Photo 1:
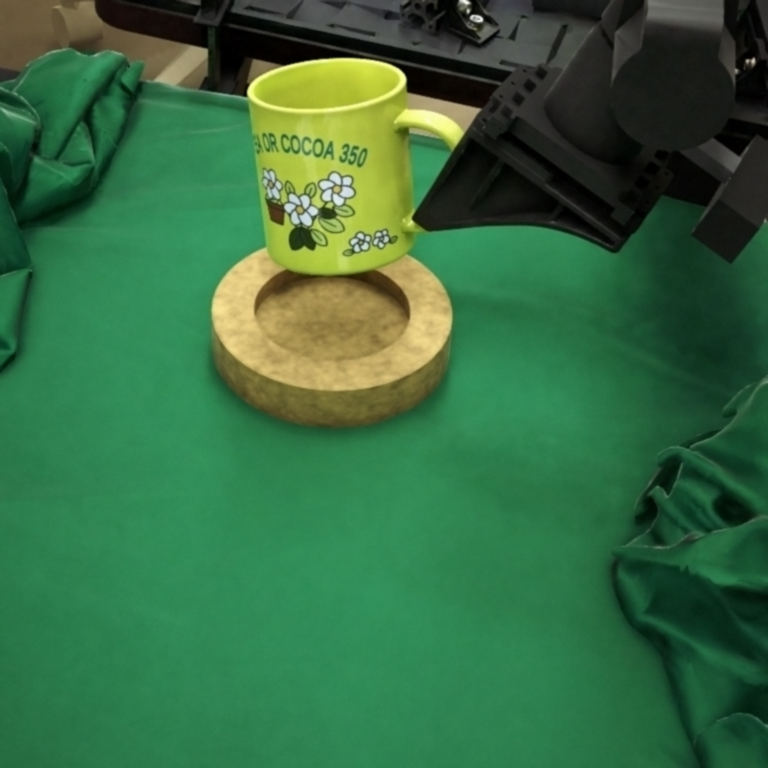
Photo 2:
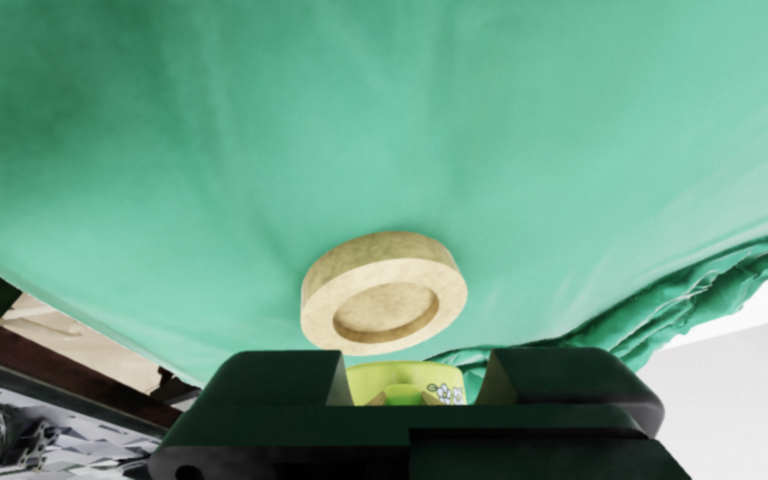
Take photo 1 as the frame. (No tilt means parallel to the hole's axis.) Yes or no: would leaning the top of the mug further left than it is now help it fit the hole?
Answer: no
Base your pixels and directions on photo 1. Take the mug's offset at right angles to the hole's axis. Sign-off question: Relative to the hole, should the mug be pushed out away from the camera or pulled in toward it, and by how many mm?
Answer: Out away from the camera, 1.4 mm
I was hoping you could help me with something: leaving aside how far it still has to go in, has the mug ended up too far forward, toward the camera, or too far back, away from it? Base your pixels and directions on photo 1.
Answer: forward
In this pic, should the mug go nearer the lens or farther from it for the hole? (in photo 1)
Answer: Farther
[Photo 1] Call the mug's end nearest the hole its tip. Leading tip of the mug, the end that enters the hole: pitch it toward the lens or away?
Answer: Away
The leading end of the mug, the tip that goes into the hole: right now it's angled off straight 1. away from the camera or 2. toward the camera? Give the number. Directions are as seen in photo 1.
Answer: 2
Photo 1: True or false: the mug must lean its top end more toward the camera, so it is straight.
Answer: True
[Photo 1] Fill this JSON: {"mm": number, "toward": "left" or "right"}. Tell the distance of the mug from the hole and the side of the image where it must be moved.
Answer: {"mm": 4.2, "toward": "left"}
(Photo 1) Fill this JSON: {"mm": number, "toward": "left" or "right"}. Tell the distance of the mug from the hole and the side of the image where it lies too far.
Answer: {"mm": 4.2, "toward": "right"}
